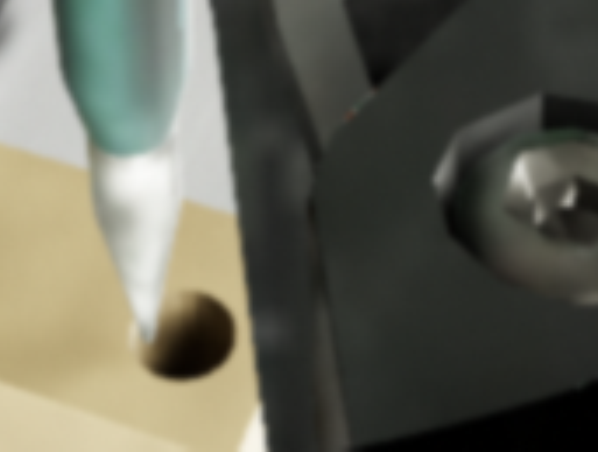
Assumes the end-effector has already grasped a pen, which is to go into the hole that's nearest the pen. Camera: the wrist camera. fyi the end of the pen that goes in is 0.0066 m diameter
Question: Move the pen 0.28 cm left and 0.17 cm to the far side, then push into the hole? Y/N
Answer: No. That move goes the wrong way. Shift the pen 0.28 cm right and 0.17 cm to the far side. Then slide it straight in.
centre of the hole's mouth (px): x=183, y=334
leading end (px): x=147, y=337
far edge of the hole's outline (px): x=180, y=289
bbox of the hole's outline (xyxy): [129, 290, 236, 380]
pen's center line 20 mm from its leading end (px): x=132, y=147
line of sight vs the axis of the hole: 39.3°
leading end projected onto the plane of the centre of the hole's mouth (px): x=148, y=355
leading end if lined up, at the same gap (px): x=182, y=316
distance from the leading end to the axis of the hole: 0.33 cm
